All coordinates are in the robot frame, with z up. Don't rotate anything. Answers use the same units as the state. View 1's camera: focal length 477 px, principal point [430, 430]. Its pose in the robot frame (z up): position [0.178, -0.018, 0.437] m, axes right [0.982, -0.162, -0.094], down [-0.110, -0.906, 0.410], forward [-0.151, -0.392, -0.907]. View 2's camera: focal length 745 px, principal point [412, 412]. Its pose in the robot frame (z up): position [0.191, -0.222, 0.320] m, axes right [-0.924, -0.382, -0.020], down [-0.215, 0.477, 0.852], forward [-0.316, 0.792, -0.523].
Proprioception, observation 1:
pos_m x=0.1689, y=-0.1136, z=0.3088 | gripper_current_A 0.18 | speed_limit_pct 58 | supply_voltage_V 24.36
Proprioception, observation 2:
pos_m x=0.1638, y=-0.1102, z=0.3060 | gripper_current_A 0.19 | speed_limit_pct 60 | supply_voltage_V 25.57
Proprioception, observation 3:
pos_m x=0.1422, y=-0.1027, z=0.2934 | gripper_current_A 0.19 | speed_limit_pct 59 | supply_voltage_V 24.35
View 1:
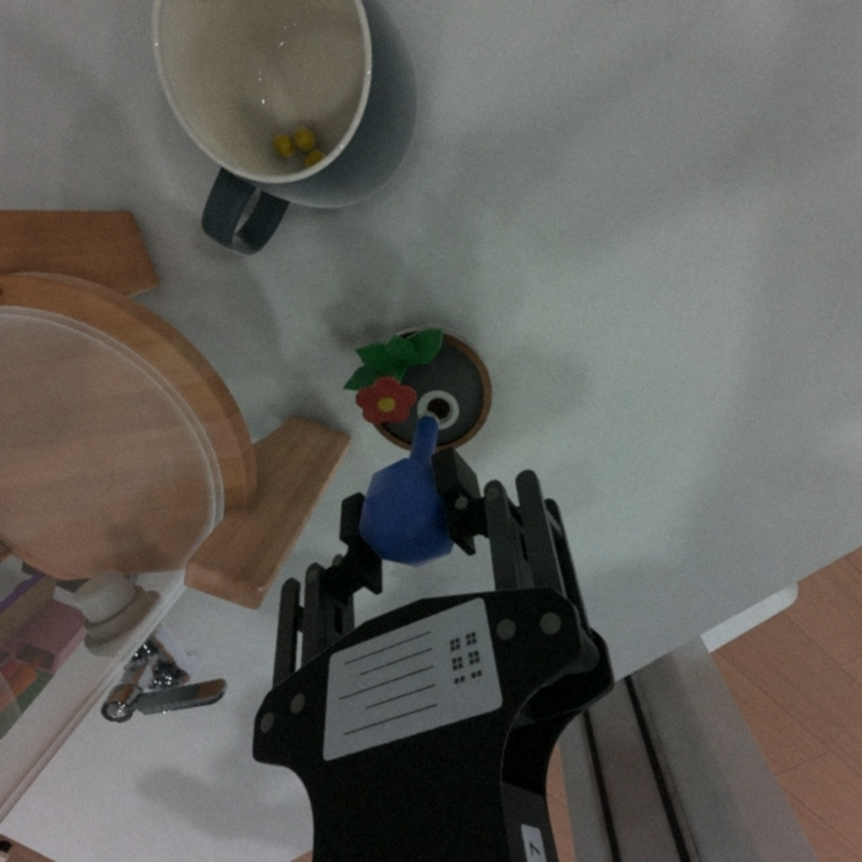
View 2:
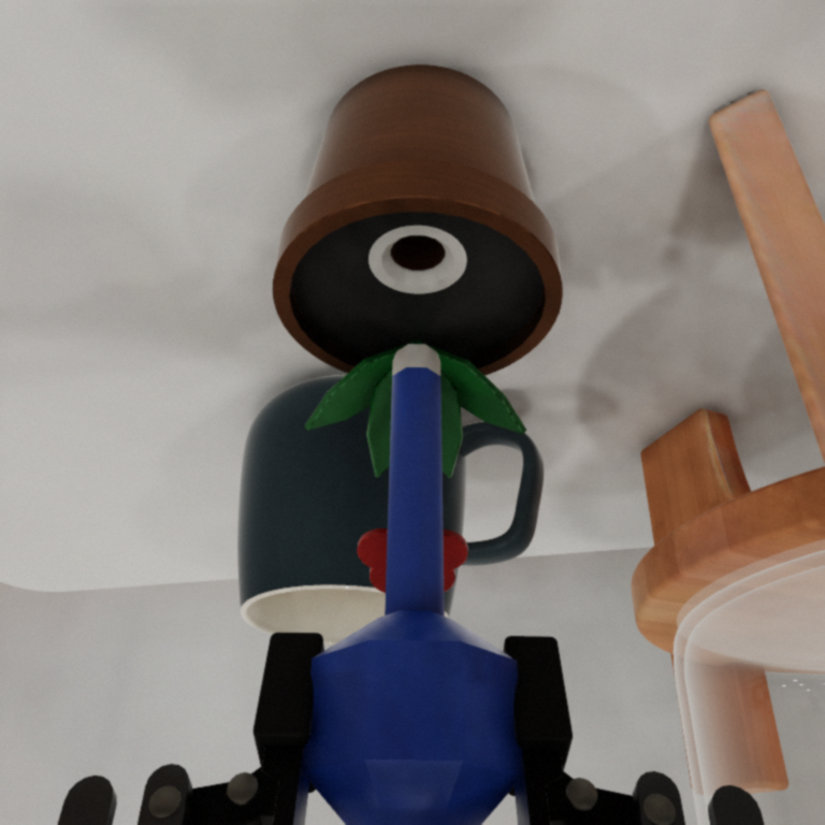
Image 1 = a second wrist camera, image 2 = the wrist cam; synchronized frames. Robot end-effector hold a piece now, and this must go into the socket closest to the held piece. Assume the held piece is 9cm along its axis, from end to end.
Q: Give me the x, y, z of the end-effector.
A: x=0.1422, y=-0.1027, z=0.2934
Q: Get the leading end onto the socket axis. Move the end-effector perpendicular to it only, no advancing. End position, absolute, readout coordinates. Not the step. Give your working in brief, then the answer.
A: Now at x=0.1422, y=-0.1027, z=0.2934
Move by x=0.0021, y=-0.0045, z=0.0000
x: 0.1422 + 0.0021 = 0.1443
y: -0.1027 - 0.0045 = -0.1072
z: 0.2934 + 0.0000 = 0.2934
=> x=0.1443, y=-0.1072, z=0.2934
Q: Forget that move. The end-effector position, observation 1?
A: x=0.1689, y=-0.1136, z=0.3088
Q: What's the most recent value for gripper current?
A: 0.19 A
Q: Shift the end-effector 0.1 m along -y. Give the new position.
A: x=0.1422, y=-0.2027, z=0.2934
